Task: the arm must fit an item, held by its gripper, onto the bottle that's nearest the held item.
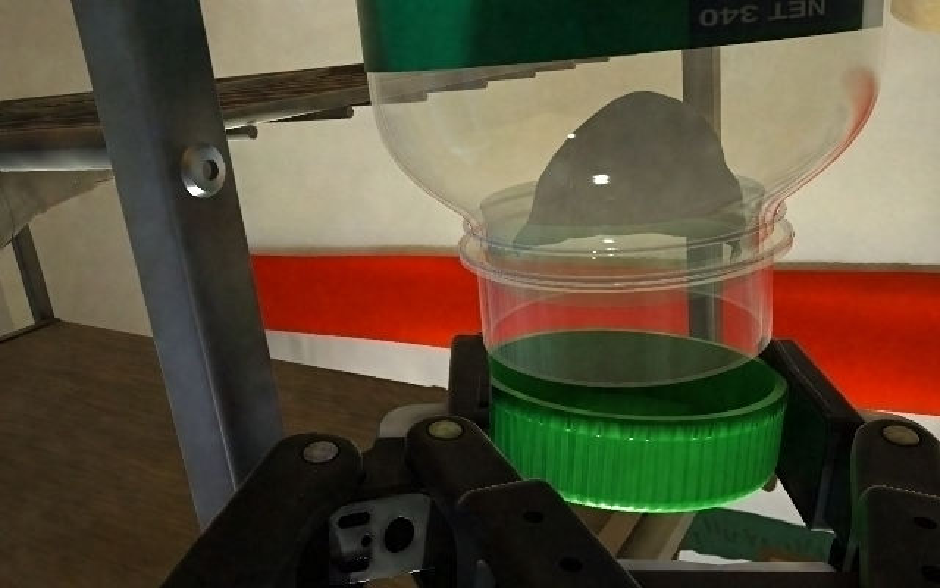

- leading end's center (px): (626, 366)
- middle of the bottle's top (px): (622, 329)
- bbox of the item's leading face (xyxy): [475, 328, 788, 421]
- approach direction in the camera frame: [-0.10, -0.95, -0.31]
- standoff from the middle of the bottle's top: 0.0119 m
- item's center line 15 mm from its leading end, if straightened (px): (629, 434)
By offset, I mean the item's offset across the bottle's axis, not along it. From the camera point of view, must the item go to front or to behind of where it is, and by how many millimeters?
To front, 10.6 mm
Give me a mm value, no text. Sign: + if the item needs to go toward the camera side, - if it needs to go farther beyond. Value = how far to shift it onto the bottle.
10.6
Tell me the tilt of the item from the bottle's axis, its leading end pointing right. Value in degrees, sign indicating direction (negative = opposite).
5
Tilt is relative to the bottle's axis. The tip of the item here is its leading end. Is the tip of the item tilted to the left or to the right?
The tip is tilted to the right.
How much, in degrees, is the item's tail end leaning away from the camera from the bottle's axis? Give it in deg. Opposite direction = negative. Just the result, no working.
-7
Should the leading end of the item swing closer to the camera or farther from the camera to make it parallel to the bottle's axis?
closer
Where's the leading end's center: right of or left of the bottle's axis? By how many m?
right, 0.0005 m
